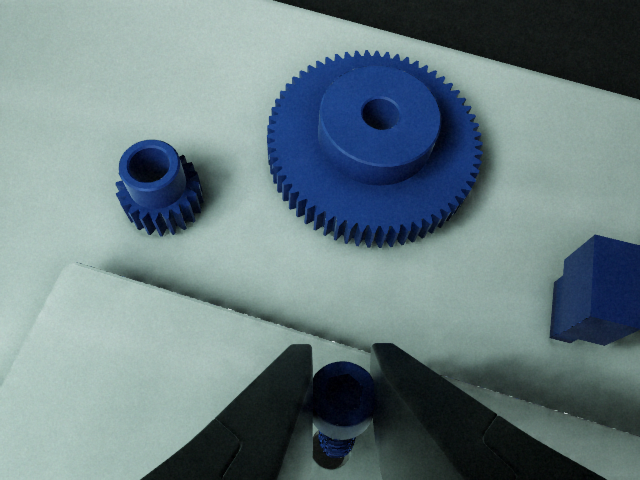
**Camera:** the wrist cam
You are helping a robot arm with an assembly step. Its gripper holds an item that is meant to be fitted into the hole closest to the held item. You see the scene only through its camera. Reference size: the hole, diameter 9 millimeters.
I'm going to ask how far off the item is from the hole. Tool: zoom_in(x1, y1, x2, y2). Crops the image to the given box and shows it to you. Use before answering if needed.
zoom_in(280, 370, 390, 480)
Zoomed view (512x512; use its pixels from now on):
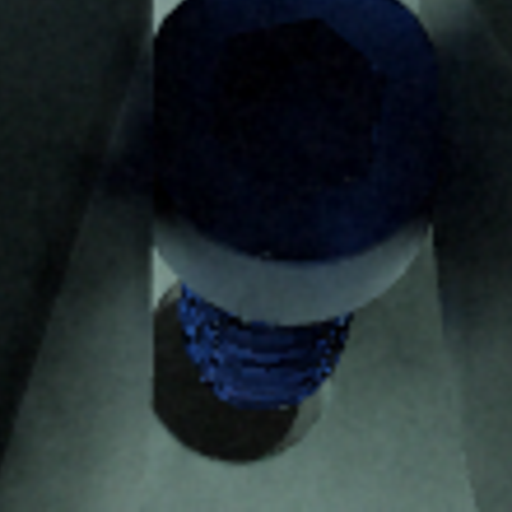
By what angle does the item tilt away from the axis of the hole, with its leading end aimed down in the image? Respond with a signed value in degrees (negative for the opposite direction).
12
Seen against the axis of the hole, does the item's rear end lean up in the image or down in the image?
up
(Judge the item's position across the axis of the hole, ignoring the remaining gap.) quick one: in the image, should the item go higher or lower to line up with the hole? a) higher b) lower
b
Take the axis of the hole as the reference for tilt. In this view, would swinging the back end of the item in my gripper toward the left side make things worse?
Yes
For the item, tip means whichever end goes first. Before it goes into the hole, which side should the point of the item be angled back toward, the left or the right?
It should be angled back toward the left.
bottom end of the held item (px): (262, 323)
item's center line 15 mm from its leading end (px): (278, 215)
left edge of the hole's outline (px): (143, 358)
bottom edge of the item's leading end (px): (264, 411)
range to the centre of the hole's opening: 13.5 cm
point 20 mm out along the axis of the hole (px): (275, 325)
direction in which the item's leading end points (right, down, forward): [-0.02, 0.59, 0.81]
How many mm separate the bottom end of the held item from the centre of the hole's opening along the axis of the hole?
Unclear when looking along the axis: about 0 to 9 mm. A side view would settle it.
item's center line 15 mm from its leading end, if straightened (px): (292, 294)
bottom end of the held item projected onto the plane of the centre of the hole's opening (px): (258, 327)
